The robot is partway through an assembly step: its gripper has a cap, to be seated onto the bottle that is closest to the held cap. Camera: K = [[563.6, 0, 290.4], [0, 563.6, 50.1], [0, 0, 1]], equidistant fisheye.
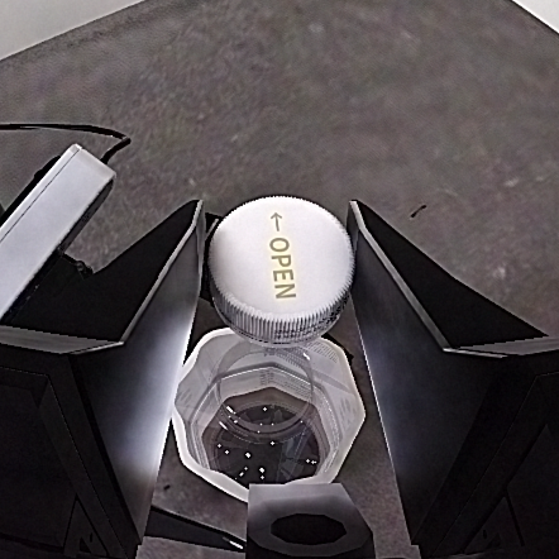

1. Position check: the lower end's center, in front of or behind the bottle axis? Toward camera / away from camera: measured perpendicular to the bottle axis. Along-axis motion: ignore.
Behind
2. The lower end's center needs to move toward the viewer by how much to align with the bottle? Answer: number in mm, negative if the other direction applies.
15
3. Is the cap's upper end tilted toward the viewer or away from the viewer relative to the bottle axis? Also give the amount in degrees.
Away, 3°
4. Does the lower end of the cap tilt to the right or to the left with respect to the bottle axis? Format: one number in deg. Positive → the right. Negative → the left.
-2
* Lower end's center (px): [279, 286]
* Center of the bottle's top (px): [265, 379]
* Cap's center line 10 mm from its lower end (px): [281, 265]
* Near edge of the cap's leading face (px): [279, 348]
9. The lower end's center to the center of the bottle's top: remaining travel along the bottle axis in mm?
Can't tell exactly when looking along the axis: roughly 21 to 36 mm. A look from the side would help.
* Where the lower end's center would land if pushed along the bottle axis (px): [277, 325]
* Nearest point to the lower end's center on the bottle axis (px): [264, 350]
